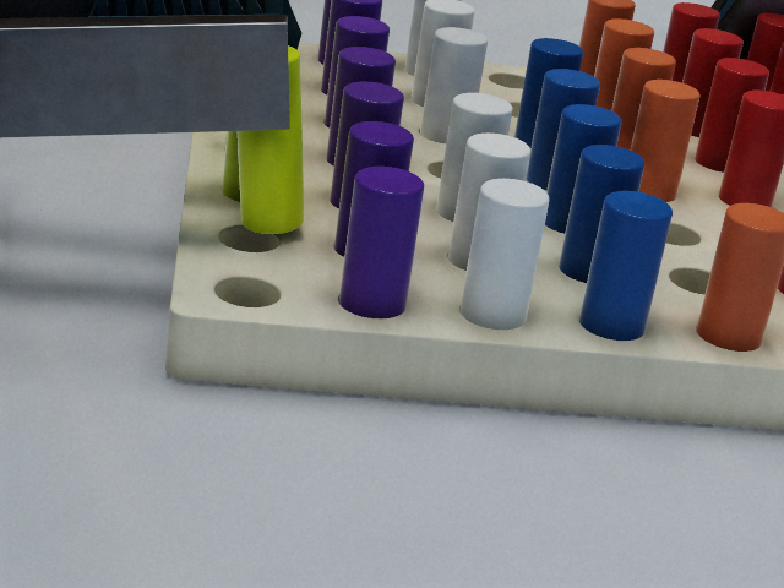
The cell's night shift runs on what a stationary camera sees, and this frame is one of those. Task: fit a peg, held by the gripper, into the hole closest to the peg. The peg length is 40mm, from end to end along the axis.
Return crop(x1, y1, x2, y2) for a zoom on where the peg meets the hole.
crop(140, 120, 340, 320)
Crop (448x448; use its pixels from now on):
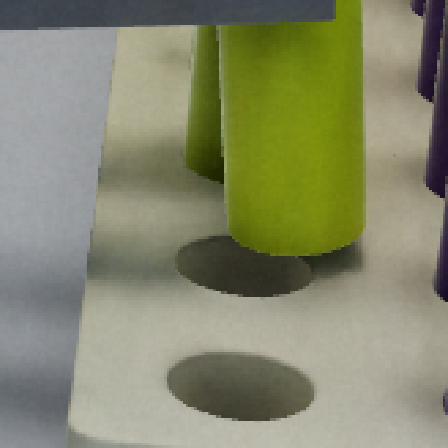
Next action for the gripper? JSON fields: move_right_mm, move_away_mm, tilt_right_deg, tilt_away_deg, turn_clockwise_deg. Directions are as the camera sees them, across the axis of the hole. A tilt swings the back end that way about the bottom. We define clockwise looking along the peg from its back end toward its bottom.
{"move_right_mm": -4.9, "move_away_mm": -5.3, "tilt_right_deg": 7, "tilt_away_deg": 1, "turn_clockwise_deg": 0}
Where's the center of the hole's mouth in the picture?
(245,264)
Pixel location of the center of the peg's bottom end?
(297,228)
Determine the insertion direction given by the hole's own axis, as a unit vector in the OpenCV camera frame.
[-0.13, 0.89, 0.45]
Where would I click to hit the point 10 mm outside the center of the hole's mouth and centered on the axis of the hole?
(254,174)
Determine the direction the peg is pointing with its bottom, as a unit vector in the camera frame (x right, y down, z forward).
[0.00, 0.89, 0.46]
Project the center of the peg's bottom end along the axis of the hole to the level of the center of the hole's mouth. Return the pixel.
(295,247)
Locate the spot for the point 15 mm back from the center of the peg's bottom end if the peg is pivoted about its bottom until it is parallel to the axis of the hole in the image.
(311,92)
